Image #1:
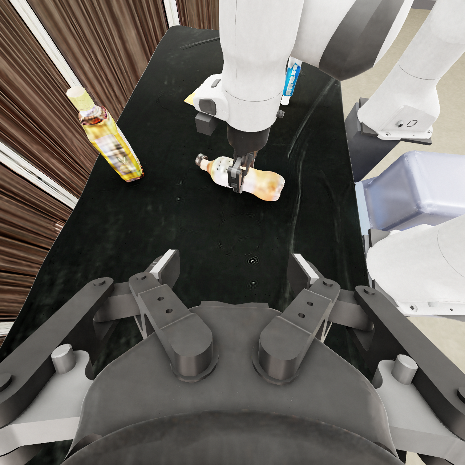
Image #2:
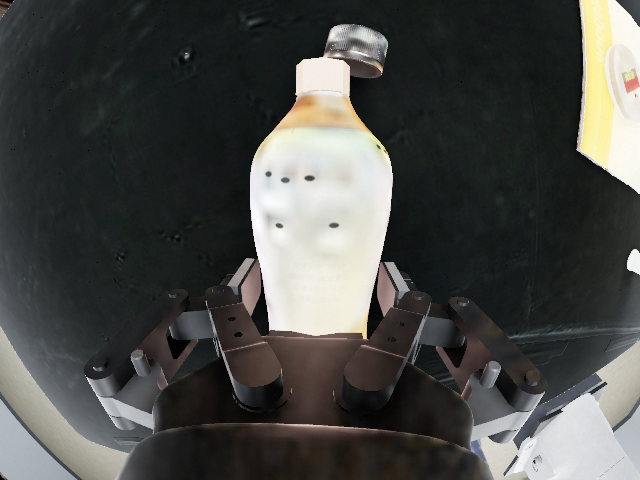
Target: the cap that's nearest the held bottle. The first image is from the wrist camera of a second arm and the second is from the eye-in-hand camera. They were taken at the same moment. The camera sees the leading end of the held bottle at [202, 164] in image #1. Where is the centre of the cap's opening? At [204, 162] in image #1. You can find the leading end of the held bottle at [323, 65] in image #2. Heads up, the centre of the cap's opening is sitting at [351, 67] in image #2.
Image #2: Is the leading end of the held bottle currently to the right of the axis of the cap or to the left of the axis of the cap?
Left
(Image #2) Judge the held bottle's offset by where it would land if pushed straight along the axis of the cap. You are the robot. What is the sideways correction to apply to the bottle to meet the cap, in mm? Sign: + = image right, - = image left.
+14.0 mm
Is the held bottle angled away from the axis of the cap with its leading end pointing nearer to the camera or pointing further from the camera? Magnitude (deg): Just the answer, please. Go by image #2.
Further, 1 deg
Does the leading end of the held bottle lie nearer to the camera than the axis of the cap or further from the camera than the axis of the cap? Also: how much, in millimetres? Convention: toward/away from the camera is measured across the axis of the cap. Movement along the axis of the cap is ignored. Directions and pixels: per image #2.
Nearer, 8.4 mm
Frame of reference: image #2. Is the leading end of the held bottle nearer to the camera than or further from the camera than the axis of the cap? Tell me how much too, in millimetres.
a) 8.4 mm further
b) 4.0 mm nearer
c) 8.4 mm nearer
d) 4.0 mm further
c
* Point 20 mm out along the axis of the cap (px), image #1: [211, 165]
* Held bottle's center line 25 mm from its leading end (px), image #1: [211, 167]
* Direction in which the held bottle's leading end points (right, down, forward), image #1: [-0.92, -0.36, 0.13]
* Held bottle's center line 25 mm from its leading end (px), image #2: [322, 114]
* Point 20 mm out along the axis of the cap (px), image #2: [343, 103]
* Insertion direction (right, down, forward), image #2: [0.21, -0.93, -0.31]
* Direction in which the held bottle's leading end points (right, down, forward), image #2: [0.02, -0.95, -0.31]
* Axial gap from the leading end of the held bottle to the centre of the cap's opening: 4.8 mm
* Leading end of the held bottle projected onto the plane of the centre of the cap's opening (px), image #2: [325, 56]
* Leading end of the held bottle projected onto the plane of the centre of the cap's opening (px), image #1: [201, 163]
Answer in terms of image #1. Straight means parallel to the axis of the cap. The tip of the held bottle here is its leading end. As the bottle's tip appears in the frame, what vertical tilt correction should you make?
Tip tilted up
